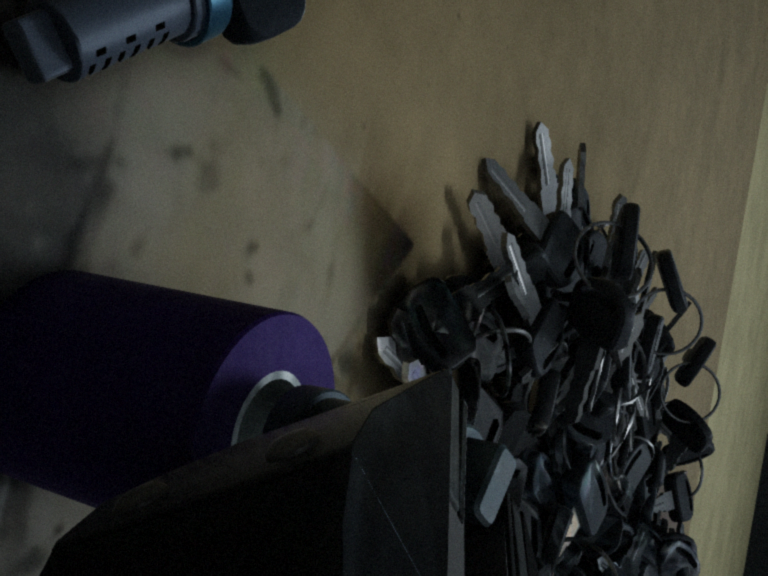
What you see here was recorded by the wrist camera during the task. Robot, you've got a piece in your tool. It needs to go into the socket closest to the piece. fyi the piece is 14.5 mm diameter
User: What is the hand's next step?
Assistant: Tilt the piece's tail end 10.8° away from the viewer, pivoting on its leading end. Shift the piece 3 mm away from the viewer. Then push it straight in.

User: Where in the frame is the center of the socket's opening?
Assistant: (270, 433)

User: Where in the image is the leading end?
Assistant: (297, 438)

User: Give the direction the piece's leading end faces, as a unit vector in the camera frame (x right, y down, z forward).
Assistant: [-0.79, -0.07, 0.61]

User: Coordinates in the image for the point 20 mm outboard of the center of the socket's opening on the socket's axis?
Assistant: (396, 467)

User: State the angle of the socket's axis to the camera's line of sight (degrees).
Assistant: 57.4

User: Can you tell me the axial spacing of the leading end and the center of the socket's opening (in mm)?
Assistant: 6

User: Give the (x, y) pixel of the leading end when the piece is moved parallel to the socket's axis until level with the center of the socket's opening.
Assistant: (258, 427)
